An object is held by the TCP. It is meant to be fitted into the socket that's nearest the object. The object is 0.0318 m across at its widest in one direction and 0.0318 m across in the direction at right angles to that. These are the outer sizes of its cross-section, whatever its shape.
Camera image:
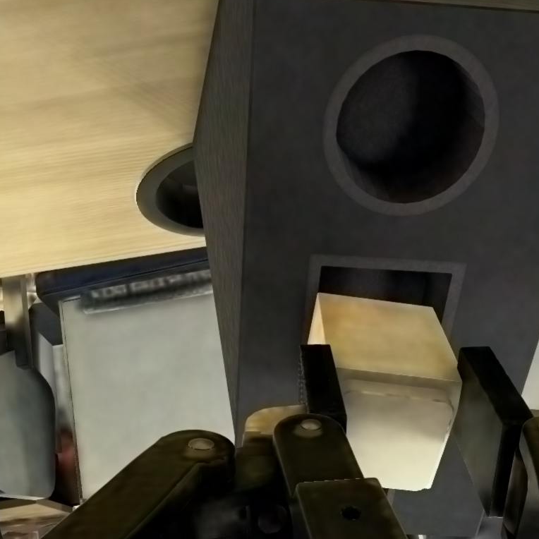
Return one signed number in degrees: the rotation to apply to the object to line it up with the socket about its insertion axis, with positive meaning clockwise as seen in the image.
-5

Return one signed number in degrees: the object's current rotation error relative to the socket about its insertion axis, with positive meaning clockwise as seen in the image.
5

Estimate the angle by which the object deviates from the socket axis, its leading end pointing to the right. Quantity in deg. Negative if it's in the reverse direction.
-1

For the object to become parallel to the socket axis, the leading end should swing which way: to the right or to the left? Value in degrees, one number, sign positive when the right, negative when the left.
1

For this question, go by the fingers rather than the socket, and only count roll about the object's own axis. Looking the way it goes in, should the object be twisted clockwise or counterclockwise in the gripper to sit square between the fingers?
It should be twisted counterclockwise in the gripper.

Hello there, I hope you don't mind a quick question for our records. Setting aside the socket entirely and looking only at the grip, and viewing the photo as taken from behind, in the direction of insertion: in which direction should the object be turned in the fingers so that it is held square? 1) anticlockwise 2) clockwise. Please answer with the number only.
1

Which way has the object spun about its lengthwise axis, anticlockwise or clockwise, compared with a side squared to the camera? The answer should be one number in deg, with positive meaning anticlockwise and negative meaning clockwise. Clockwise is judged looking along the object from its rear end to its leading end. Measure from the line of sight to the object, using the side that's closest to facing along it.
-24

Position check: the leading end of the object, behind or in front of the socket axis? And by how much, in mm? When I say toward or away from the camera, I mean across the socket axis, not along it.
0.2 mm behind

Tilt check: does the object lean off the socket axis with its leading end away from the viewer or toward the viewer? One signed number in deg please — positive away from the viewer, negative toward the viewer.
1

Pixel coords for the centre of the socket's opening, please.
(377, 327)

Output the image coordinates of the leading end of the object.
(363, 350)

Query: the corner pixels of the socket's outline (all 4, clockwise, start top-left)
(321, 265), (452, 273), (428, 383), (308, 376)

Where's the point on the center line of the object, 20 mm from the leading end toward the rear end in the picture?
(372, 389)

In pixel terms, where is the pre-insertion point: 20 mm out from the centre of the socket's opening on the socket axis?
(386, 364)

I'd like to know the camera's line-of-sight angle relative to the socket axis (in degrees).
30

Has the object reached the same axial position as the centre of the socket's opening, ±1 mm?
no

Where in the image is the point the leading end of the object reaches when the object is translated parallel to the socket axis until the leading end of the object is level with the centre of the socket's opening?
(359, 332)

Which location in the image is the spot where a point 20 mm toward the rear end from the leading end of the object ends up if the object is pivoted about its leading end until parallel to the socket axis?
(371, 390)
